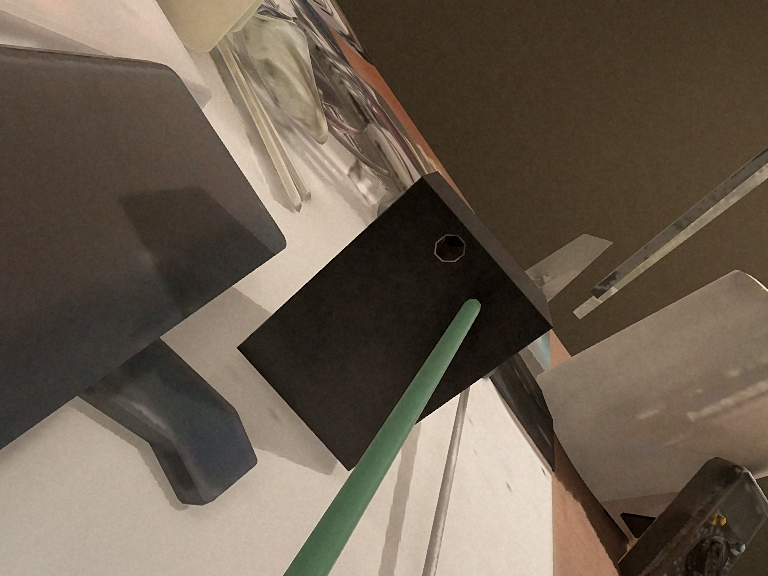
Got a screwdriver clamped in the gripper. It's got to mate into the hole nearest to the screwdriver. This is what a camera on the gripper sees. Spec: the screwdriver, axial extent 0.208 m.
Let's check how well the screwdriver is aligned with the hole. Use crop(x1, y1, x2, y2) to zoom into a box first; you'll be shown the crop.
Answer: crop(340, 190, 540, 390)
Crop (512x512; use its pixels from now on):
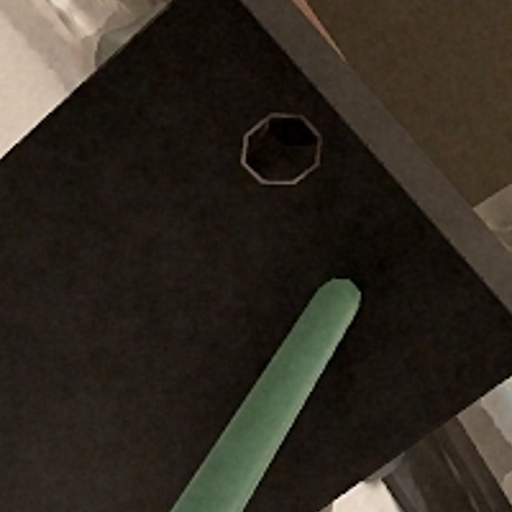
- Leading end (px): (338, 297)
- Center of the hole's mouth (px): (281, 150)
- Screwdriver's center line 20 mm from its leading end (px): (291, 376)
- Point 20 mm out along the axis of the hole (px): (259, 187)
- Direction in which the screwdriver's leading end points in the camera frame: [0.39, -0.36, 0.85]
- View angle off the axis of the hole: 12°
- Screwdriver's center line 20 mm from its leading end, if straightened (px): (325, 356)
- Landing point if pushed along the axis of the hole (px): (340, 289)

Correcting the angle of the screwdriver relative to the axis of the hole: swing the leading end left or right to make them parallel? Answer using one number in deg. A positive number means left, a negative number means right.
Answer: 10

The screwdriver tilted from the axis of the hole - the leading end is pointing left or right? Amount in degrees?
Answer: Right, 10°

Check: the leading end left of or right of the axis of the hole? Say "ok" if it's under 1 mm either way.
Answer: Right

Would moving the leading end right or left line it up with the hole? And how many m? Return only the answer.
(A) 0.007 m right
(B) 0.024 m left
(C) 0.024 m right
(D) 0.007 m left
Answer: D

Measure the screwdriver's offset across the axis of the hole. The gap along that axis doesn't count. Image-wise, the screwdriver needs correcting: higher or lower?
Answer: Higher

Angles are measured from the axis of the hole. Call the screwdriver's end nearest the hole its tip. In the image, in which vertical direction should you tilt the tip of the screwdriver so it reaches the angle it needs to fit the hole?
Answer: Down
